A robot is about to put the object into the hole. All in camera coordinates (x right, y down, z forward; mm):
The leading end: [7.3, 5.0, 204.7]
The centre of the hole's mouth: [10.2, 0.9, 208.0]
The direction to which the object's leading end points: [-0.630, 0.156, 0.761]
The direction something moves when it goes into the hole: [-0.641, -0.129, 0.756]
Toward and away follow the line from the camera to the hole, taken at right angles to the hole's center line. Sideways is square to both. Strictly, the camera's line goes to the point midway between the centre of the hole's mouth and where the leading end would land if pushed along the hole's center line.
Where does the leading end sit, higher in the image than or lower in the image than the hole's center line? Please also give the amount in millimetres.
5 mm lower
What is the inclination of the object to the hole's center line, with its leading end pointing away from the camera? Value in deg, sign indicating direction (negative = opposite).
3
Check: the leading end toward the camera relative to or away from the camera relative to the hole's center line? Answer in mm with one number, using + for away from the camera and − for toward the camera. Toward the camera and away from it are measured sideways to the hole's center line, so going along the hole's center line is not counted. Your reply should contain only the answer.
-4
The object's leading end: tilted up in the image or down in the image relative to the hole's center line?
Down
